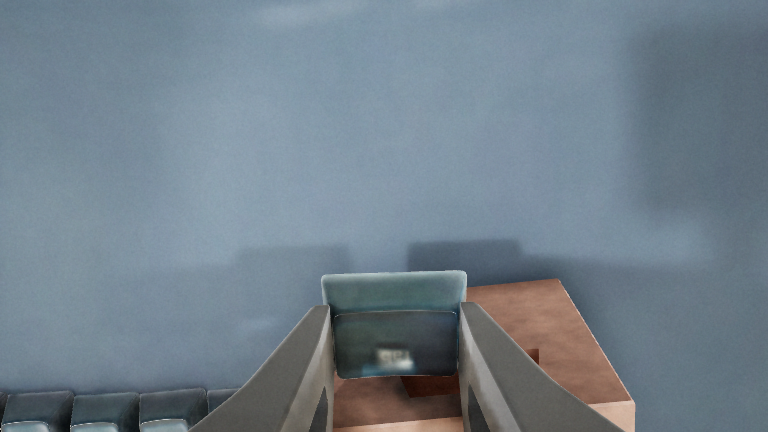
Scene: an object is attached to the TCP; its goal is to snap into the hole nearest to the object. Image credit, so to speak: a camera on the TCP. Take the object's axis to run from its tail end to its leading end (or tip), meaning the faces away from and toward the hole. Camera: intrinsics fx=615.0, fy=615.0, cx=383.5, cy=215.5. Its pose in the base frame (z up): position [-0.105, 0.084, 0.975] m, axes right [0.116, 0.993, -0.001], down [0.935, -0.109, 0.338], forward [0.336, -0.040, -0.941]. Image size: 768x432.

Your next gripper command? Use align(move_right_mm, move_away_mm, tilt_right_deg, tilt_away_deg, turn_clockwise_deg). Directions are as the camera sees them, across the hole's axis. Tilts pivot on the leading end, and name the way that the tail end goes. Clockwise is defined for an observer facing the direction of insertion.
align(14.1, 2.3, -5, 3, 0)
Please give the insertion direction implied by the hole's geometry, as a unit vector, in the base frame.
[1.00, 0.00, 0.00]
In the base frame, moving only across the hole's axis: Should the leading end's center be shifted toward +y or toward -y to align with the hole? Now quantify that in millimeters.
14.2 mm +y
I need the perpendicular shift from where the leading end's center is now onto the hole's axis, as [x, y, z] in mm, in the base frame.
[0.0, 14.2, -2.1]
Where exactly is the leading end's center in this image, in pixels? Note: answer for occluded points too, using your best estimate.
x=396, y=364
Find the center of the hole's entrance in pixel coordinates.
x=469, y=372
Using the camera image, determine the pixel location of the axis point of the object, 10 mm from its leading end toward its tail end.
x=395, y=320
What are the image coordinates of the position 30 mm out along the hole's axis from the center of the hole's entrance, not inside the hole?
x=458, y=233
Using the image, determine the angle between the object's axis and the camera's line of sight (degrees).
54
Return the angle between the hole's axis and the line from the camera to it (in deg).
55
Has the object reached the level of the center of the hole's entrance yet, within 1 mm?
no
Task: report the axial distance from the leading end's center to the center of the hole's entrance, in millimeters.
4.9
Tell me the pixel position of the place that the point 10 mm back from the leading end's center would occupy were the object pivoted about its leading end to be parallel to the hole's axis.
x=390, y=319
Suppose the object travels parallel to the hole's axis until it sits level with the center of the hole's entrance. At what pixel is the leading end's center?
x=399, y=385
